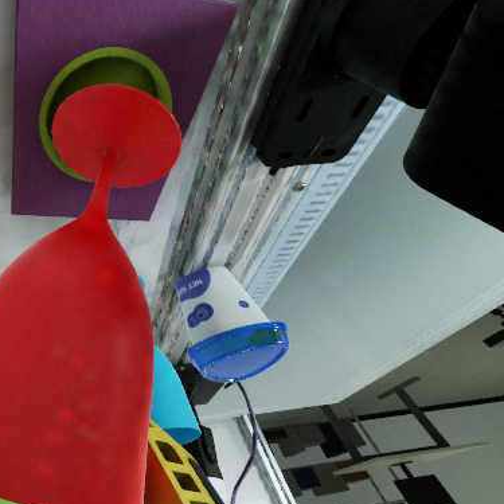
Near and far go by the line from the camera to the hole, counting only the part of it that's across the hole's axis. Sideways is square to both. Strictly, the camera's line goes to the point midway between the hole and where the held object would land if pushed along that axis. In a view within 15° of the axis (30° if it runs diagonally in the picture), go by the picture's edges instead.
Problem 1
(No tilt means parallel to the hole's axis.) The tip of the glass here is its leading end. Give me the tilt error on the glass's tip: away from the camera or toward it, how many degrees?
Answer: Toward the camera, 7°
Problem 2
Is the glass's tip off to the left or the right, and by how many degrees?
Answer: The right, 27°
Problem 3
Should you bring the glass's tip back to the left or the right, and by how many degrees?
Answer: The left, 27°
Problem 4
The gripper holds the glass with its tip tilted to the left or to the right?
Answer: The tip is tilted to the right.
